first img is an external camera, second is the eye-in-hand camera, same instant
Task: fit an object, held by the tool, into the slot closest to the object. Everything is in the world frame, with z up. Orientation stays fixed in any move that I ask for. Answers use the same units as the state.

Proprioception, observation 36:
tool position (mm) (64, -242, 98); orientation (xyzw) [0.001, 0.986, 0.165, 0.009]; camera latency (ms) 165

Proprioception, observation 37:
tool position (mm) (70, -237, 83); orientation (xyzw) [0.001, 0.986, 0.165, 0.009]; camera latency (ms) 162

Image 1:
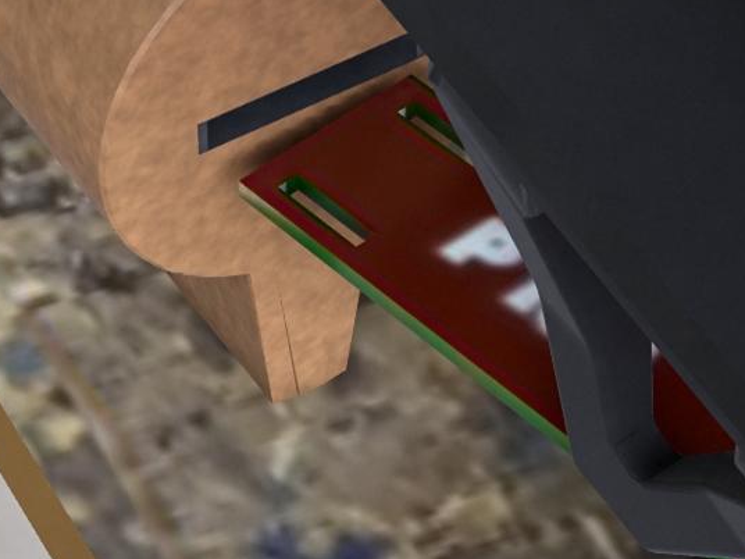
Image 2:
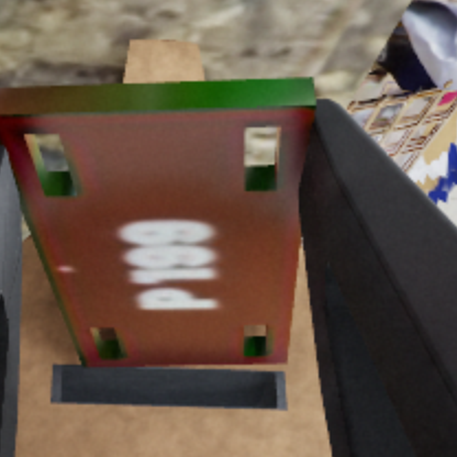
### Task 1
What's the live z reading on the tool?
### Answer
83

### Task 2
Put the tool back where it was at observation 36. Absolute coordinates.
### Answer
(64, -242, 98)
